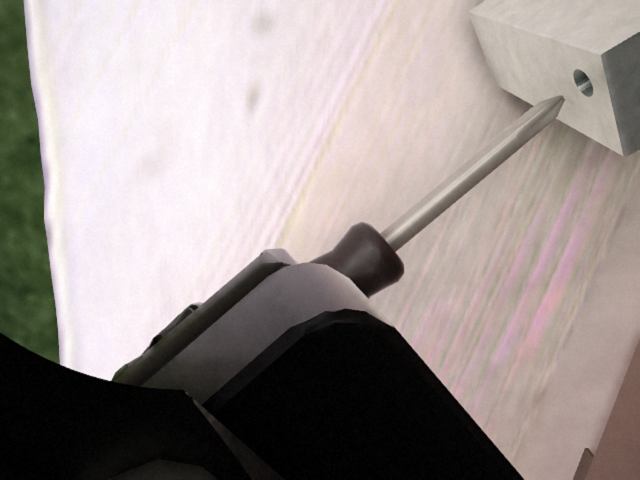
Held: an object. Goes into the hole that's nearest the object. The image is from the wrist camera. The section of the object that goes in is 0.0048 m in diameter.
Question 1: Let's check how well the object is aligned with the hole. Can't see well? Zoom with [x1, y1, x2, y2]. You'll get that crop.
[410, 0, 640, 230]
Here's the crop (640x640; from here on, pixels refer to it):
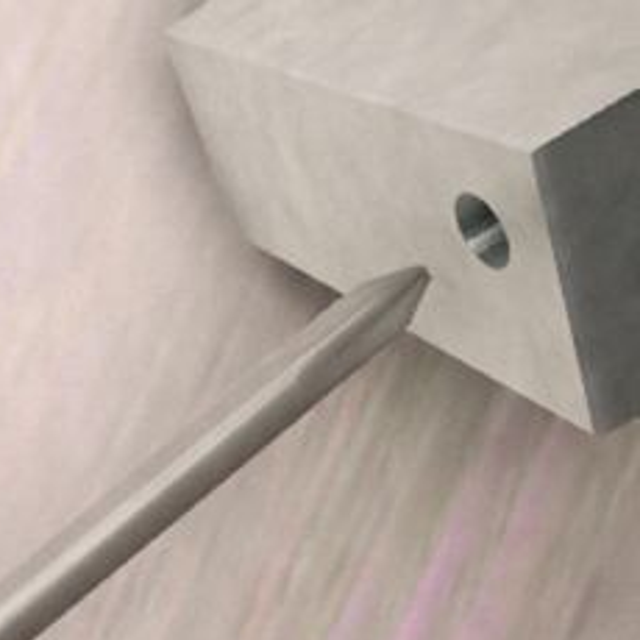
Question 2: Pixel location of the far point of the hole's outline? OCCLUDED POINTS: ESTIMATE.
[465, 241]
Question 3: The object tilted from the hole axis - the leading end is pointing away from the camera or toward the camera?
Away
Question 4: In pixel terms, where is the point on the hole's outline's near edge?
[499, 220]
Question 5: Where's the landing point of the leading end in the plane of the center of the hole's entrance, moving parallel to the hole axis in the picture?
[453, 253]
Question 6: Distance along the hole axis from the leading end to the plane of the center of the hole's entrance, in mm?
2 mm
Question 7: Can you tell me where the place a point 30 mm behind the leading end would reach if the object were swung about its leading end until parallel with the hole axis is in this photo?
[48, 491]
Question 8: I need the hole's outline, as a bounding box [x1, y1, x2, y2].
[454, 192, 509, 269]
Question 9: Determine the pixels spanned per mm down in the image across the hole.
15.1
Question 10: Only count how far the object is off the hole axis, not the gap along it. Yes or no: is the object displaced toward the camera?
No
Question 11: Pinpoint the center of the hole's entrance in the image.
[481, 231]
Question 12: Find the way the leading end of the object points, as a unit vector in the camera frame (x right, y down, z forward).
[0.77, -0.64, -0.02]
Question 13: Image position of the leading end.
[425, 269]
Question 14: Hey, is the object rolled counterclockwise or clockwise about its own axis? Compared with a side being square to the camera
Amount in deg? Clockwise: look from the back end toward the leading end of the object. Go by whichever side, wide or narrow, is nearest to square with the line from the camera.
Clockwise, 30°
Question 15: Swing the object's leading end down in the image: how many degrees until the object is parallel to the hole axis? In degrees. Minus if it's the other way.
10
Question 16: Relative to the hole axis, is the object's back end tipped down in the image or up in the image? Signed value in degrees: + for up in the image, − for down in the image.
-10
